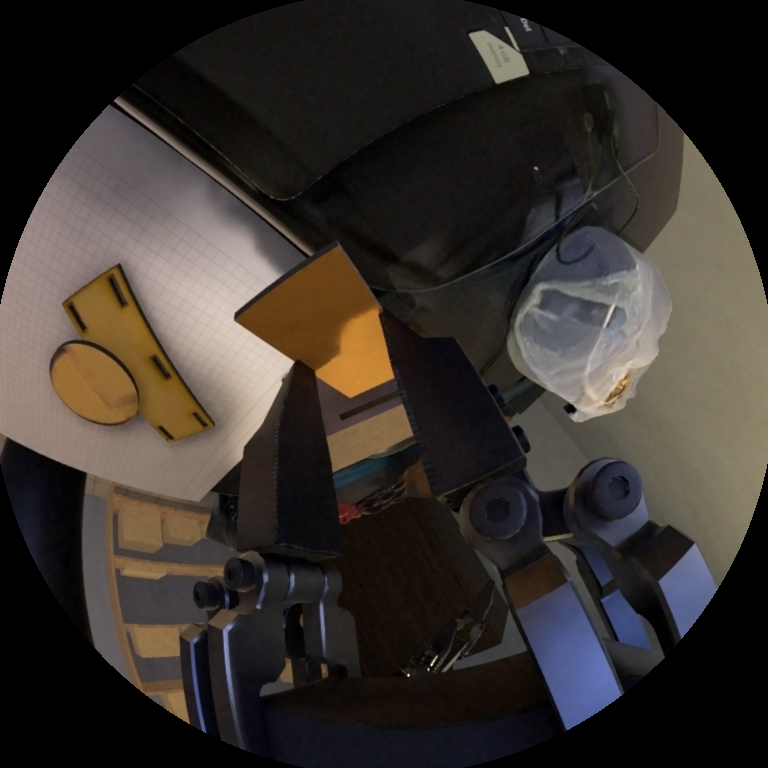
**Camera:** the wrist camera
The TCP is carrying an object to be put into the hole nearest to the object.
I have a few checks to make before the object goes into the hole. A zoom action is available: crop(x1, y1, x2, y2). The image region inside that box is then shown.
crop(210, 200, 510, 500)
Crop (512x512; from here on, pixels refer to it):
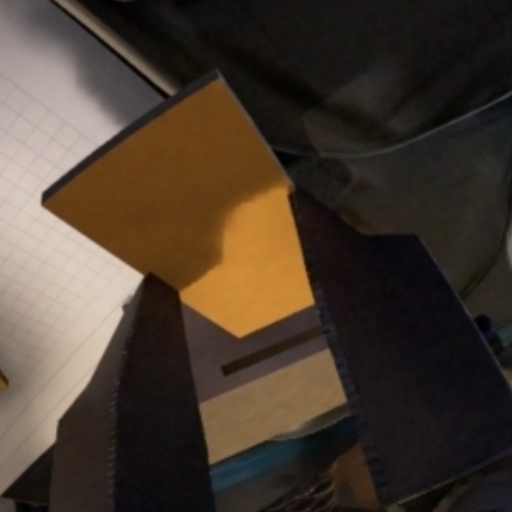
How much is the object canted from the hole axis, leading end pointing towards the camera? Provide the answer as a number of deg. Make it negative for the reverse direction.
-15
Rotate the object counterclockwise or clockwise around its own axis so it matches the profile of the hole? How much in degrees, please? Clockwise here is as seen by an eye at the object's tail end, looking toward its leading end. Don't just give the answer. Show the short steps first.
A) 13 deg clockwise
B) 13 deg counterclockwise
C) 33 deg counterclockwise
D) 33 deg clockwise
Across its leading end, its midline runs from (240, 334) to (352, 279)
Matched to the hole, that would run from (245, 346) to (346, 268)
So it's rolled about 13° clockwise
Answer: B
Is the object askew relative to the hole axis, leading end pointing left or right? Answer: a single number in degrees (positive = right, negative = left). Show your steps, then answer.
Leading end at (295, 307)
50 mm back along its center line: (169, 182)
If it were straight, that would be at (288, 107)
The difference has a component of 120.4 px left
At about 6.3 px/mm, that's 120.4 / 6.3 = 19.1 mm
Its tail end leans asin(19.1 / 50) = 22° that way, so its leading end points right
Answer: +22
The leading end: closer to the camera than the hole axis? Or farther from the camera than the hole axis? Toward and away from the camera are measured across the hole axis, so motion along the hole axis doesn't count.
closer
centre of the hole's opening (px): (275, 349)
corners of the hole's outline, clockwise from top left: (219, 366), (323, 323), (329, 332), (224, 376)
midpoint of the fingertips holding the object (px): (226, 235)
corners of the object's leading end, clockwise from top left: (239, 329), (350, 274), (355, 285), (241, 339)
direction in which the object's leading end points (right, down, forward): [0.38, 0.37, 0.85]
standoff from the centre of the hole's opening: 18.5 mm
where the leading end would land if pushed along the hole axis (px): (296, 353)
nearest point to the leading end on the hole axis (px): (271, 303)
